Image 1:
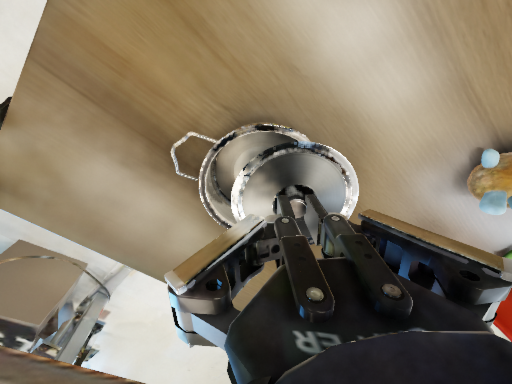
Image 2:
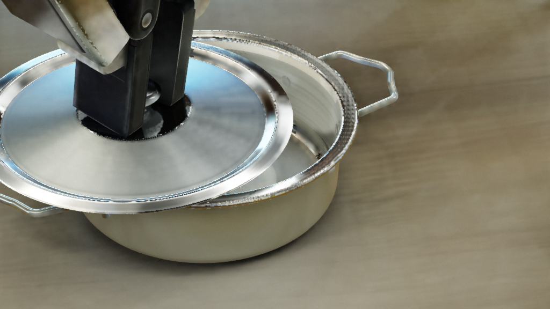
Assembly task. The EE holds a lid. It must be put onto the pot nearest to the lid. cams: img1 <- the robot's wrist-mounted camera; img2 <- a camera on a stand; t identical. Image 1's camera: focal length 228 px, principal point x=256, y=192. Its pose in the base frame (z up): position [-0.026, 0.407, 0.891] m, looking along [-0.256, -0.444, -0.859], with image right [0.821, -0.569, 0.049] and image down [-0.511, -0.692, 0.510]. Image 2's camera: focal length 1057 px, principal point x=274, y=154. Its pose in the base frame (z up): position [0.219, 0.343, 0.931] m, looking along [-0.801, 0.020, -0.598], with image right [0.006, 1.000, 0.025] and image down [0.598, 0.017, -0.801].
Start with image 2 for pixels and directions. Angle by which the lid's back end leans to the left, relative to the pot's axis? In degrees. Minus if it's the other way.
0
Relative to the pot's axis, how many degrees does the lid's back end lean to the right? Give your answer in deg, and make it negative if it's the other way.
0
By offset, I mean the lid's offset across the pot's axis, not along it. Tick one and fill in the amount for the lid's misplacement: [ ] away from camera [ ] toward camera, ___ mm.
Toward camera, 12 mm
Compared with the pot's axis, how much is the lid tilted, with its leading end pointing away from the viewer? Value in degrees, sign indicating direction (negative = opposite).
-1
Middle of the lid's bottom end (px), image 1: x=293, y=201
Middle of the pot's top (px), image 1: x=263, y=189
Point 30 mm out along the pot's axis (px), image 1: x=267, y=211
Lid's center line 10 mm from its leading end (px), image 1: x=296, y=208
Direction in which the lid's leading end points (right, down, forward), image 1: [-0.03, -0.52, 0.85]
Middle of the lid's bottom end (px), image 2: x=134, y=119
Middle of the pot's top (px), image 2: x=204, y=106
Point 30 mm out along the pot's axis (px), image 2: x=203, y=25
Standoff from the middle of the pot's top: 4 mm
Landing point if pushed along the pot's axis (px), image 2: x=135, y=130
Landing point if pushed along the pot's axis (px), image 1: x=292, y=198
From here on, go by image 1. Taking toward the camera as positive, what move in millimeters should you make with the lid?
15 mm
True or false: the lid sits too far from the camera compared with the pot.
True
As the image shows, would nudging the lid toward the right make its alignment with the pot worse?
Yes
